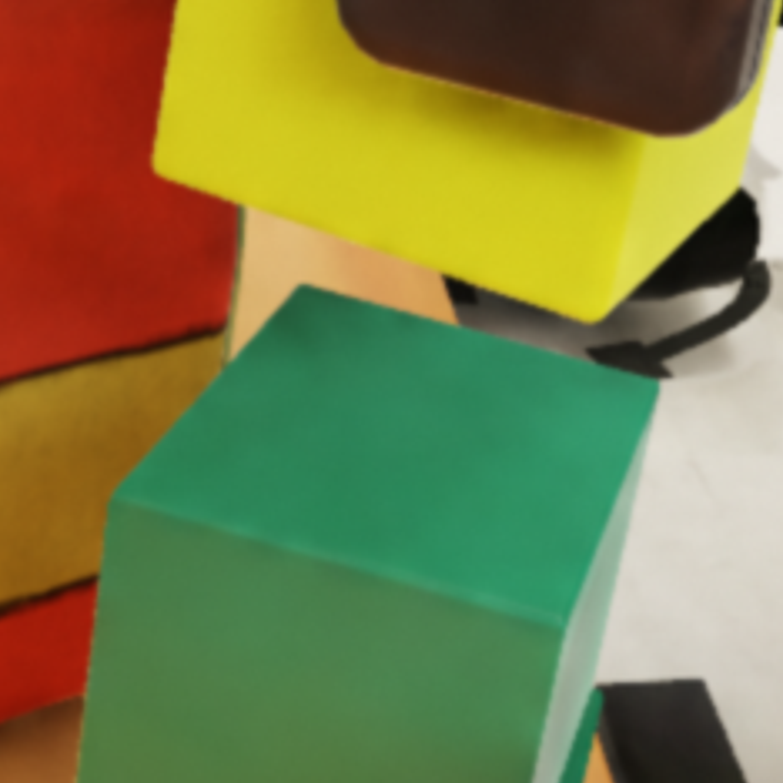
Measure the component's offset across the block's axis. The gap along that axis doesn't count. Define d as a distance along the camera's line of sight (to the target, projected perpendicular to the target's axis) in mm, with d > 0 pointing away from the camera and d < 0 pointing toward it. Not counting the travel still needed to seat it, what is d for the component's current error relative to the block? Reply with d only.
0.7

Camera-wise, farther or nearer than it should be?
Farther

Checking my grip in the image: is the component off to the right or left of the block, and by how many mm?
Right, 0.7 mm

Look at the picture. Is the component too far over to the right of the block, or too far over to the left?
right

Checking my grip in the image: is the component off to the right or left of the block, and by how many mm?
Right, 0.7 mm

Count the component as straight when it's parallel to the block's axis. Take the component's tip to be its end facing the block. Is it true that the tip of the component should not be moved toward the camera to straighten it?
Yes

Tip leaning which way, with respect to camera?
Toward the camera.

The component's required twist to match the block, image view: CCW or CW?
CCW
